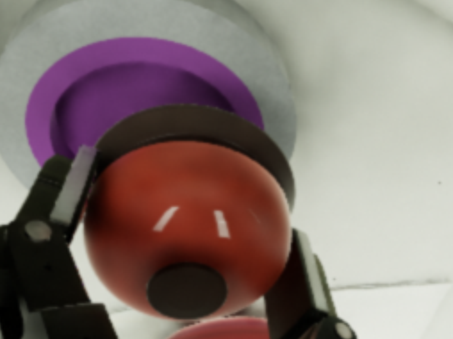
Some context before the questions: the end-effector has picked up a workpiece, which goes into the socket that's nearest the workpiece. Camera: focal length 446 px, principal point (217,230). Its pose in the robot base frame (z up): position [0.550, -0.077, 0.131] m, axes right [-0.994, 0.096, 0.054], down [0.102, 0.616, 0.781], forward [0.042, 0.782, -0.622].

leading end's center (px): (190,195)
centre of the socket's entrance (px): (148,147)
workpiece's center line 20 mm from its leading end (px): (187,235)
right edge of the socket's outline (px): (242,151)
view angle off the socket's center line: 41°
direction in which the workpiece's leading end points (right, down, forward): [0.00, -0.70, 0.72]
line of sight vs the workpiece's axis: 40°
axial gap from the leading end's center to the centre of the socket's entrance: 28 mm
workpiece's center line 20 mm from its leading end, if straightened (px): (191,240)
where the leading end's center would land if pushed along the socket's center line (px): (189,141)

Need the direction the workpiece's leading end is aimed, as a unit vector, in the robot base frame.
[-0.05, 0.13, -0.99]

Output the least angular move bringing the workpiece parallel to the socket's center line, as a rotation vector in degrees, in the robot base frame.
[-7, -3, 0]

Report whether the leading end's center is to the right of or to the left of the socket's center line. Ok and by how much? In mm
16 mm right

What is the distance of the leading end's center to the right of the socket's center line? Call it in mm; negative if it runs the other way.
16

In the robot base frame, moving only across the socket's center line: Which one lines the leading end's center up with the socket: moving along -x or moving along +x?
+x

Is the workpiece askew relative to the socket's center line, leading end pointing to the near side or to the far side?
far side

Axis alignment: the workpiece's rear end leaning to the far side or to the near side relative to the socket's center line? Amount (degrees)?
7° to the near side

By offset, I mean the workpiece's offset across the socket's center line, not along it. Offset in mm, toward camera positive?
4 mm

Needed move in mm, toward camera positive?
-4 mm

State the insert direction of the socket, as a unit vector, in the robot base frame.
[0.00, 0.00, -1.00]

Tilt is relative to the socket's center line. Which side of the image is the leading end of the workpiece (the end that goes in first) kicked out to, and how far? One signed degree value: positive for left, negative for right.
-4°
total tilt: 8°
